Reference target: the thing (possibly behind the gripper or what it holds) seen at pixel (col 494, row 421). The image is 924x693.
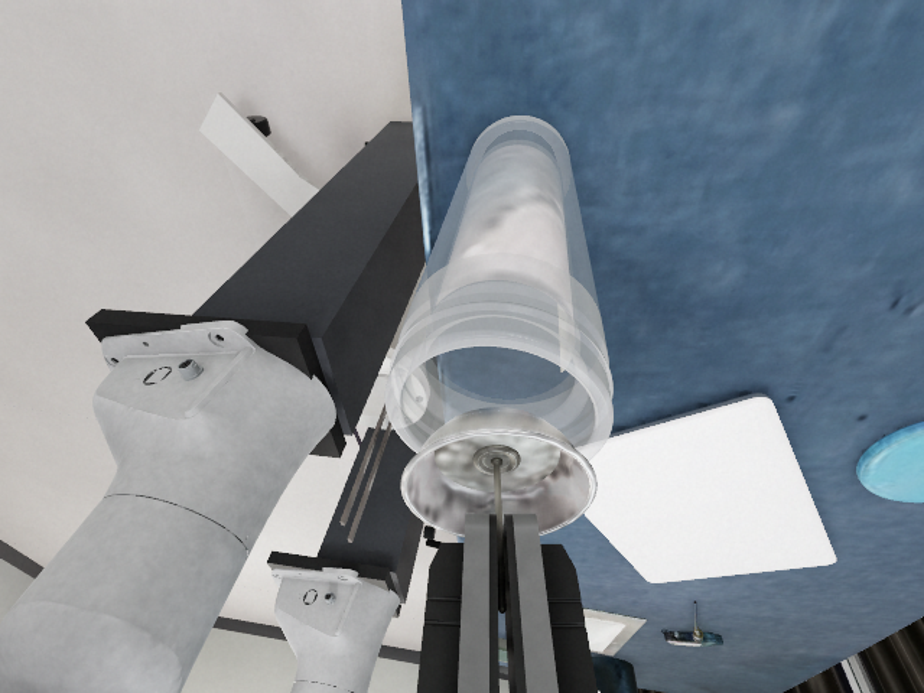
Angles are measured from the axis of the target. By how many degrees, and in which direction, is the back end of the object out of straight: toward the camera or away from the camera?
2°, toward the camera

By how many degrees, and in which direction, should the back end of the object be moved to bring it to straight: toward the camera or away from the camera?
2°, away from the camera

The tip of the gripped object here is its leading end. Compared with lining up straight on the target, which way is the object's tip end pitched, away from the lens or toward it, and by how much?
Away from the lens, 2°

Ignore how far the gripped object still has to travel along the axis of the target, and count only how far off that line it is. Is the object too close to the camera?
No.

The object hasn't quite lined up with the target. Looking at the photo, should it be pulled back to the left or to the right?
It should be pulled back to the left.

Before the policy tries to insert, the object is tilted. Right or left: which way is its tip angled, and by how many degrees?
Left, 7 degrees

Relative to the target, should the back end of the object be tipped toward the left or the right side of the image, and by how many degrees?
Toward the left side, 7 degrees

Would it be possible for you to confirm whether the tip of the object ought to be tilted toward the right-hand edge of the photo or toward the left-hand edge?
It ought to be tilted toward the right-hand edge.
